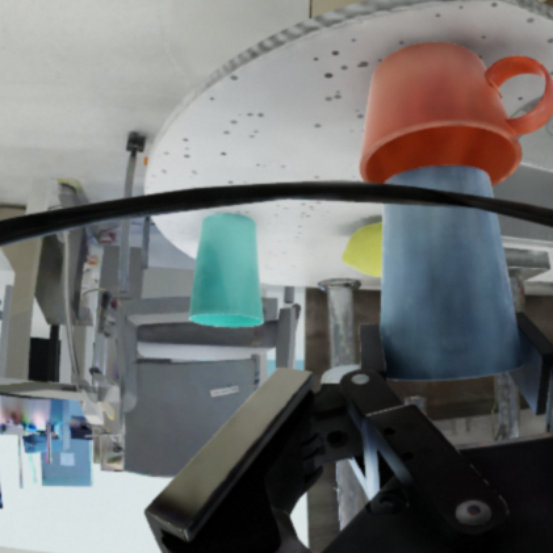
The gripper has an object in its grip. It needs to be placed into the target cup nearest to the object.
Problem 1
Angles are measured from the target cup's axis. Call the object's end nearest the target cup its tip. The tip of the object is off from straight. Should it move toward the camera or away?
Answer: away

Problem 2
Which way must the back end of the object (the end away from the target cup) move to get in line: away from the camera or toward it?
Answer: Toward it

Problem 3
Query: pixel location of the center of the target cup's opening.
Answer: (441, 167)

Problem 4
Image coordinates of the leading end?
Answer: (435, 181)

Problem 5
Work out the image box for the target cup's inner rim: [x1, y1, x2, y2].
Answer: [365, 126, 516, 199]

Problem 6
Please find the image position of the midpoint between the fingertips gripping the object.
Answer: (443, 336)

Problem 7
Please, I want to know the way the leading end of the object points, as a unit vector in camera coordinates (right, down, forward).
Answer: [-0.06, -0.99, 0.14]

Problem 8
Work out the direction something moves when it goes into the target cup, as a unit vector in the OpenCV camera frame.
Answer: [-0.05, -0.95, 0.31]

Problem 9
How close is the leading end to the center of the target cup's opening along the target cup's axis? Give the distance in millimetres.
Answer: 4.9 mm

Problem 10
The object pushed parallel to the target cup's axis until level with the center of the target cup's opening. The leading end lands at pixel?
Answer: (434, 168)
